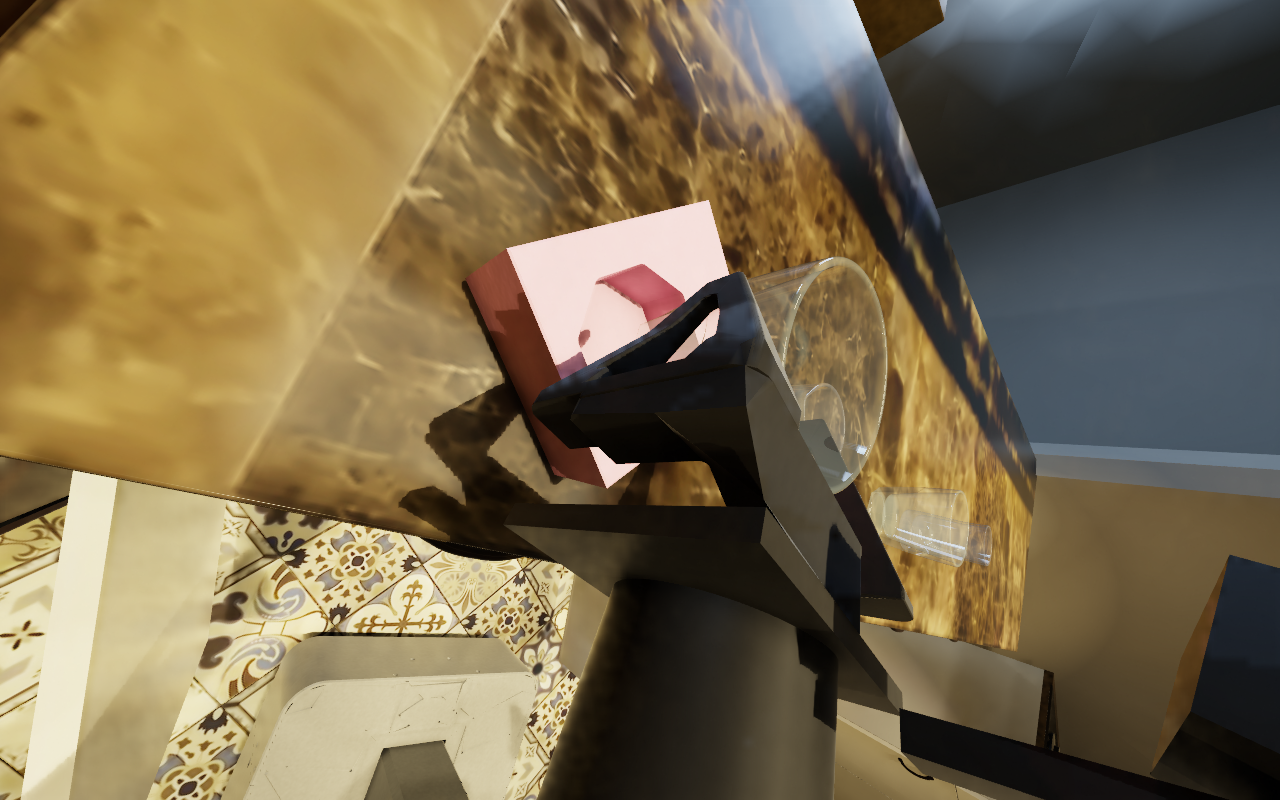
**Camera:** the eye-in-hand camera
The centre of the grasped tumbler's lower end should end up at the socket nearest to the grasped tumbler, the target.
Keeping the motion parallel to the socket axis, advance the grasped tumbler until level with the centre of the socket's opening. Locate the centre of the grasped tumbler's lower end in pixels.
(668, 374)
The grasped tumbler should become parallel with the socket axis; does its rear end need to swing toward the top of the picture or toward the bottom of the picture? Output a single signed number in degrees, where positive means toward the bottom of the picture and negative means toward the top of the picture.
-4
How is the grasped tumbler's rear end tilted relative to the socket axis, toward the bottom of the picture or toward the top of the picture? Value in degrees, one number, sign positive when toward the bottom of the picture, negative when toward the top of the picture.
4
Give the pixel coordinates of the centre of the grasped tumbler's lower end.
(672, 374)
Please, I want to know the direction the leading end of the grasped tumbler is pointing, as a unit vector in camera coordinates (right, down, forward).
[-0.65, -0.07, 0.76]
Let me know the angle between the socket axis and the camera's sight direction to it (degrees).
42 degrees
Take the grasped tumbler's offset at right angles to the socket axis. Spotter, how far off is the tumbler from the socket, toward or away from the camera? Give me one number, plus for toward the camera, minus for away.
-12.3 mm
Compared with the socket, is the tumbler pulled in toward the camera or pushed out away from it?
Pushed out
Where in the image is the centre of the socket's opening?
(646, 344)
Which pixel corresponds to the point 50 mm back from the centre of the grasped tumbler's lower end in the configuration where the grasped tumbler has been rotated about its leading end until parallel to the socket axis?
(762, 366)
